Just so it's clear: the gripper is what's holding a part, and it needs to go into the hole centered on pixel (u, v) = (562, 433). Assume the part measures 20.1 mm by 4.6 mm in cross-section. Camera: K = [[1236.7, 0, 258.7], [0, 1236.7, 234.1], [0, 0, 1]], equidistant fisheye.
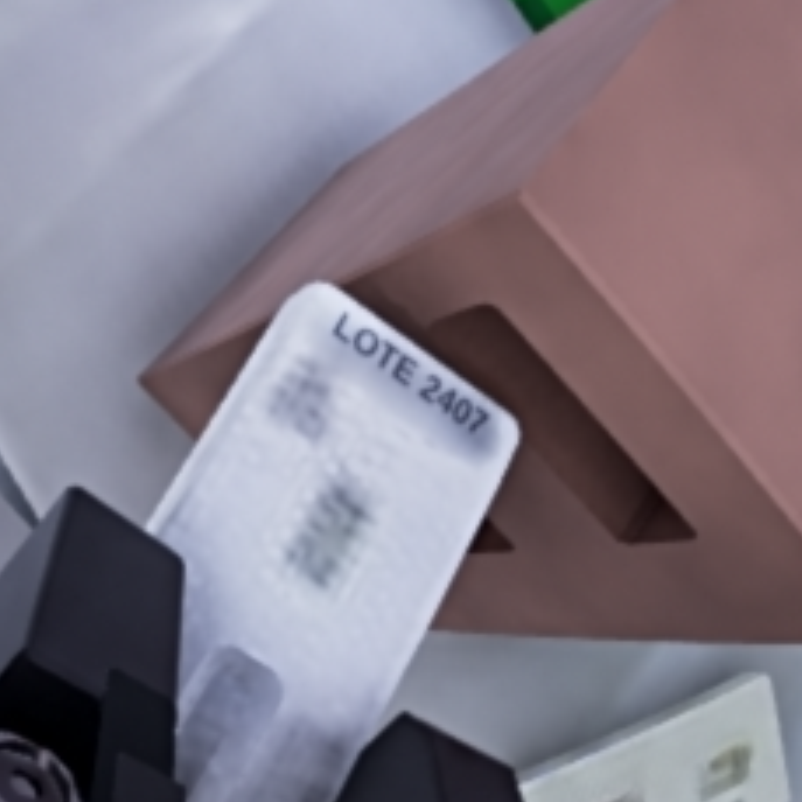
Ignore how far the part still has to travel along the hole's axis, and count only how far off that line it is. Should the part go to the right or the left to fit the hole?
It should go to the right.
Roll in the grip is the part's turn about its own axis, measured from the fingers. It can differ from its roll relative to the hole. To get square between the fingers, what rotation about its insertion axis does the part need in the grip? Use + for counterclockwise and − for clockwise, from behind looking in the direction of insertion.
-6°
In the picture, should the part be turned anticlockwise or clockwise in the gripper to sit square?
clockwise
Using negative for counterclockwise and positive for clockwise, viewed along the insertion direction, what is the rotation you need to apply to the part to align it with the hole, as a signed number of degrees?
+4°
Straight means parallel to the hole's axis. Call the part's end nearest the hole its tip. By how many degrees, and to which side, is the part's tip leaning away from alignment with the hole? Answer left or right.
10 degrees, left
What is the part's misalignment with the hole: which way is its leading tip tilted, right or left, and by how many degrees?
Left, 10 degrees
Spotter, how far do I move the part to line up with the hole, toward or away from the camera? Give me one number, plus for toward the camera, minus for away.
-1.5 mm
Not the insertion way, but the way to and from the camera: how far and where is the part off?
1.5 mm too close to the camera
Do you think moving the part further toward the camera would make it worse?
Yes
